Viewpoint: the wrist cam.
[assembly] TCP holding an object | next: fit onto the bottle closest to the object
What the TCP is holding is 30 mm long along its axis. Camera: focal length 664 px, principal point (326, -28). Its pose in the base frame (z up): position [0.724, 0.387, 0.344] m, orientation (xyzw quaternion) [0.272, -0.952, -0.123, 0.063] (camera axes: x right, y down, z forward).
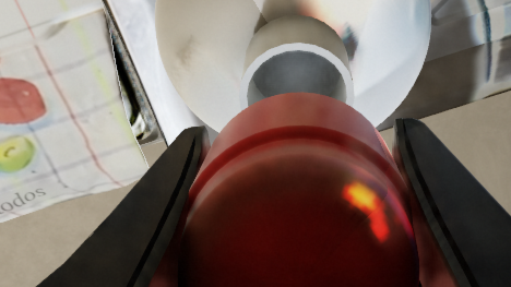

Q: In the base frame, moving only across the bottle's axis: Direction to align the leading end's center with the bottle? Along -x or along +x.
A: -x
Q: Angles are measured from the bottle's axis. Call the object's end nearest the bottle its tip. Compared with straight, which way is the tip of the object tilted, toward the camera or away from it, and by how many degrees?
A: Away from the camera, 15°
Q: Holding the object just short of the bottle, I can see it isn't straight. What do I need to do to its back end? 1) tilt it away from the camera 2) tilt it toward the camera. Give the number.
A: 1
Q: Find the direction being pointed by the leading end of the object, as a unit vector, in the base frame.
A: [-0.15, 0.21, -0.97]
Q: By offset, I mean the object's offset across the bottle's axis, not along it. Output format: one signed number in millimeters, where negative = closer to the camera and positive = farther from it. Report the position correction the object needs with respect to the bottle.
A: 1.8
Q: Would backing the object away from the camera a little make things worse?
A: No
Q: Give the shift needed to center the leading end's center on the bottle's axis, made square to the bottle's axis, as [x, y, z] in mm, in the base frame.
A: [-1.0, 1.5, 0.0]
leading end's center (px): (299, 185)
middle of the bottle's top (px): (297, 96)
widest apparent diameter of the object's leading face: 192 px
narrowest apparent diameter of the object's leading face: 188 px
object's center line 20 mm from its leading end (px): (299, 242)
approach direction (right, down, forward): [-0.05, -0.27, 0.96]
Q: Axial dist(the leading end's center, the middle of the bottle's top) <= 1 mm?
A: no
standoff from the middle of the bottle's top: 32.7 mm
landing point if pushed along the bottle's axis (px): (296, 88)
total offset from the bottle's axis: 1.8 mm
